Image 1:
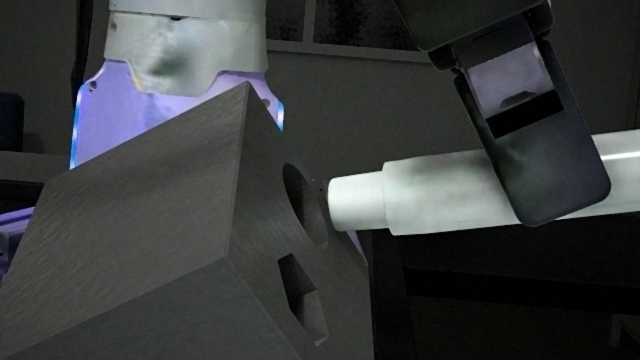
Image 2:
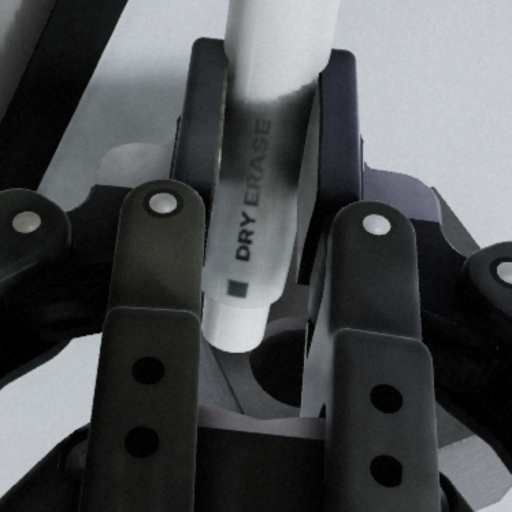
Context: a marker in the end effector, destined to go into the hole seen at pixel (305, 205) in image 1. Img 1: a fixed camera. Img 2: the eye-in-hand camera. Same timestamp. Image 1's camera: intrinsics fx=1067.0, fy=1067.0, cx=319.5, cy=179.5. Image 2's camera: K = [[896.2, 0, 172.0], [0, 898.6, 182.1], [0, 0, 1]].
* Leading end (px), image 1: (333, 205)
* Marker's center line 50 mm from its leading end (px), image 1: (540, 181)
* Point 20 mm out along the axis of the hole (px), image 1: (382, 169)
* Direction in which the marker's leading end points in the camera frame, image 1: [-0.97, 0.12, 0.23]
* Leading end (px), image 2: (232, 333)
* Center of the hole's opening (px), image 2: (300, 360)
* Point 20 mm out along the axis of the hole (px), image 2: (317, 308)
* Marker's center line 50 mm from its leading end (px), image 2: (264, 124)
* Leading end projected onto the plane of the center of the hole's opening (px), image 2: (230, 339)
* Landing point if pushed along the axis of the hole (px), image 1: (325, 208)

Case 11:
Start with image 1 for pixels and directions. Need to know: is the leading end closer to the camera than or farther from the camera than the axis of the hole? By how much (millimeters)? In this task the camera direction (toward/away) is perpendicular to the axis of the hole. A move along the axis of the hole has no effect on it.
Farther, 15.1 mm

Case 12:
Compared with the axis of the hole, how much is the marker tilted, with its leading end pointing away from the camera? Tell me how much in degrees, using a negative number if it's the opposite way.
-1

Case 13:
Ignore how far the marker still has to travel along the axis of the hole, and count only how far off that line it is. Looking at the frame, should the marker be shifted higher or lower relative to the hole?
Higher

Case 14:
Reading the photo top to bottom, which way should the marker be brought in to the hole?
Toward the top

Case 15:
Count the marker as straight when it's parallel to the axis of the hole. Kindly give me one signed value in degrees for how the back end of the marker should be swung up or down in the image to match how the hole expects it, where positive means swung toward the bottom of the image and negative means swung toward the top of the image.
-18°

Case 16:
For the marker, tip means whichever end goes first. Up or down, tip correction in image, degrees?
Down 18°

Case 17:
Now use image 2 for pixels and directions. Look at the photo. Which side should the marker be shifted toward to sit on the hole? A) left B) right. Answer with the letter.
B

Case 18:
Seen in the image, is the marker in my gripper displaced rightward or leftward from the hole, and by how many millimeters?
Leftward, 15.3 mm
